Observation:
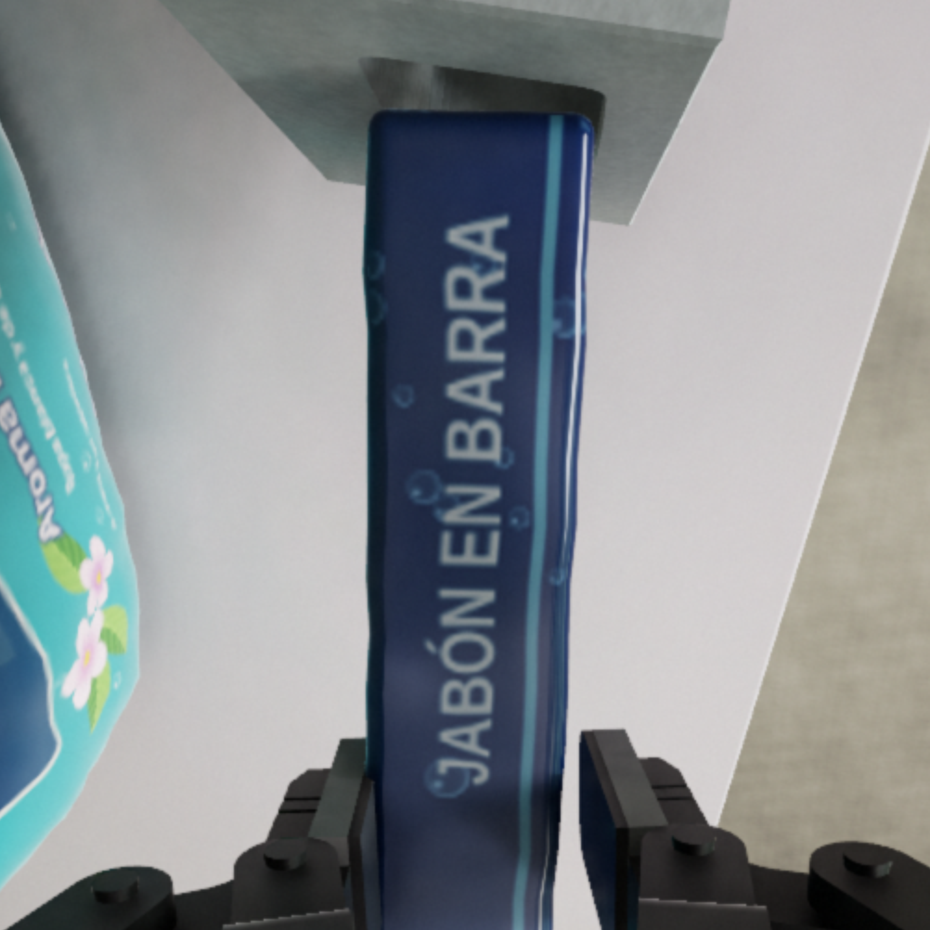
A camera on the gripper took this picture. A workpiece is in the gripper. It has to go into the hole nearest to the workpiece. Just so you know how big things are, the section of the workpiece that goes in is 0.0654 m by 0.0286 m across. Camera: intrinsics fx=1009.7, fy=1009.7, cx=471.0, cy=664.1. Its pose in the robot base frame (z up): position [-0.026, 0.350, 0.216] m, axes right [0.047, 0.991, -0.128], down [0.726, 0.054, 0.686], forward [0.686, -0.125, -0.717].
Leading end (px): (479, 161)
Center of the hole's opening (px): (494, 144)
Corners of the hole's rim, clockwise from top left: (352, 52), (611, 91), (586, 203), (419, 178)
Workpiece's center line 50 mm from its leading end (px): (469, 500)
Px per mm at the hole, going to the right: 6.7
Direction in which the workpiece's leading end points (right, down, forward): [0.03, -0.97, -0.26]
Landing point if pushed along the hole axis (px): (481, 141)
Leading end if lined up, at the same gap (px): (491, 164)
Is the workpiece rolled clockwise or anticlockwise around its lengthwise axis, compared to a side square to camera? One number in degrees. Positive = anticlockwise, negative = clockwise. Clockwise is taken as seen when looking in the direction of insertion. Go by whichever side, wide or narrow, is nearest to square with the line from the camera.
0
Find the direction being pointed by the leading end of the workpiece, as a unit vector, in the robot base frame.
[-0.88, 0.01, -0.48]
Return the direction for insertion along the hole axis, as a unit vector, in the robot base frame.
[-0.86, 0.13, -0.49]
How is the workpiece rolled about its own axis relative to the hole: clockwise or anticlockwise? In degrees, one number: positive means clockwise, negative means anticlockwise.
4
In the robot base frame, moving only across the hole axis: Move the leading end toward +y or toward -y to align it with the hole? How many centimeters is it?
+y, 0.18 cm
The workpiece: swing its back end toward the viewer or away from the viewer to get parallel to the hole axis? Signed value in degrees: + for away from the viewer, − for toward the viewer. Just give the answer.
0
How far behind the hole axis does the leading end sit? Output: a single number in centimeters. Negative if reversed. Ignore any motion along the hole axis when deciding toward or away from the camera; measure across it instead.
-0.08
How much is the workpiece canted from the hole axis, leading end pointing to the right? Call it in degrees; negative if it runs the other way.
-7
